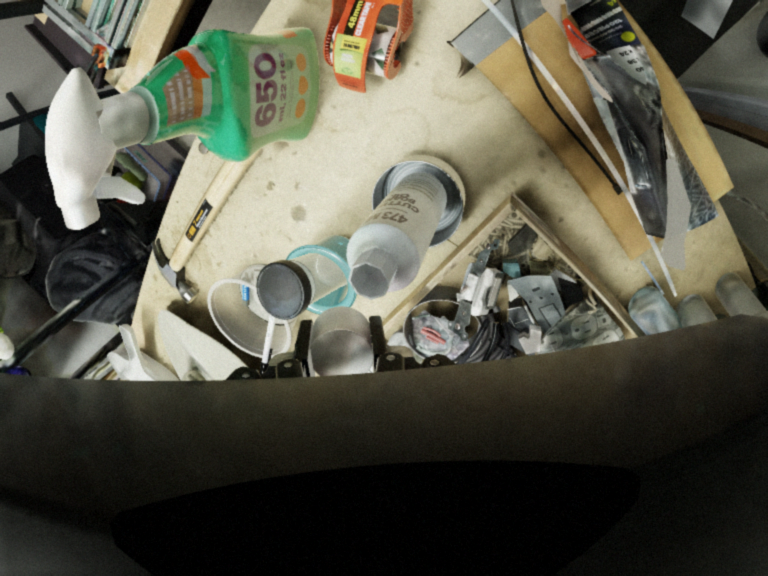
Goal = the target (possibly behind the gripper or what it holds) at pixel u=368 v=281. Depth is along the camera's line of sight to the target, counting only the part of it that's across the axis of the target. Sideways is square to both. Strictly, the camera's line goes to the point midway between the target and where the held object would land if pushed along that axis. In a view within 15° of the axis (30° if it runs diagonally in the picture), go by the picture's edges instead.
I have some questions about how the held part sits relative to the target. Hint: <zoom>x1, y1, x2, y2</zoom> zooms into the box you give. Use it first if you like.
<zoom>240, 220, 420, 400</zoom>
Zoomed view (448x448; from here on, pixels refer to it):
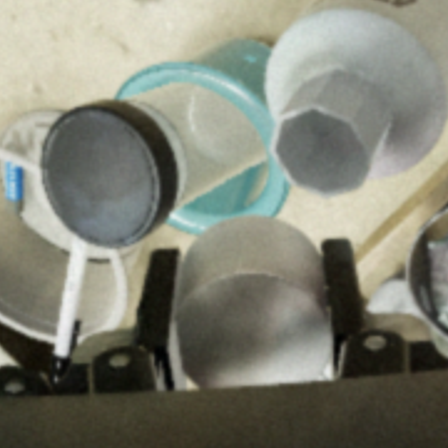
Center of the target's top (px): (319,152)
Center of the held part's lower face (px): (253,279)
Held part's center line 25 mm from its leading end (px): (252,342)
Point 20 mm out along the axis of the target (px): (292,196)
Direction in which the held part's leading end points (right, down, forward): [-0.09, -0.39, 0.91]
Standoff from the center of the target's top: 38.9 mm
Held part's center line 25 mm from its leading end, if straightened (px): (208,353)
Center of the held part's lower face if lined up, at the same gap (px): (263,243)
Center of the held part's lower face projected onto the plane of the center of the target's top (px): (308,186)
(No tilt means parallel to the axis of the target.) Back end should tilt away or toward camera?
away
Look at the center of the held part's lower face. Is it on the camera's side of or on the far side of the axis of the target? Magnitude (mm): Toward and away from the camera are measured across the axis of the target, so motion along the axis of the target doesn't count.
Far side, 10.9 mm
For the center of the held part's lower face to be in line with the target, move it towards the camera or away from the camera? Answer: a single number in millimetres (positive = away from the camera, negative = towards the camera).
-10.9
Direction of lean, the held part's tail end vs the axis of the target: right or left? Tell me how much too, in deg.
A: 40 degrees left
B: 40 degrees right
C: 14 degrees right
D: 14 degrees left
C
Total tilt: 23 degrees
